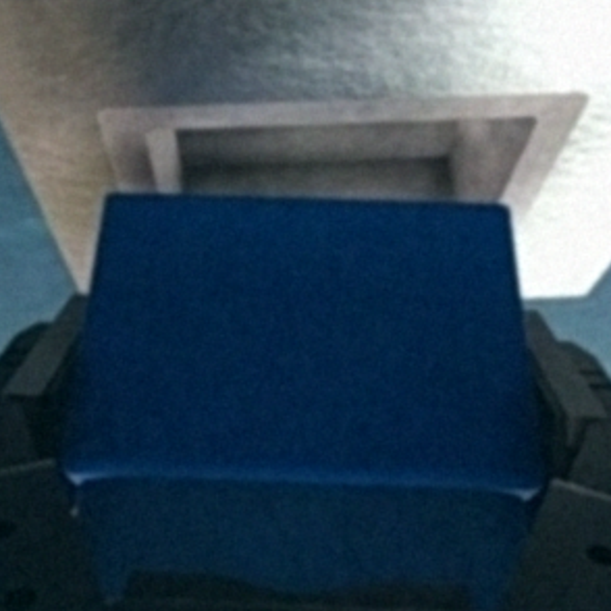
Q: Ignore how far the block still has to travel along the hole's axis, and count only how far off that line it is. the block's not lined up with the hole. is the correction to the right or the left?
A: to the right

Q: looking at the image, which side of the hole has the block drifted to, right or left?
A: left

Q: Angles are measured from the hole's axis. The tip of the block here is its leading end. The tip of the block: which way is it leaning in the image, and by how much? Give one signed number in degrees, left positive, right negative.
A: -5°

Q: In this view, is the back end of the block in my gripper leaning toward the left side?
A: Yes
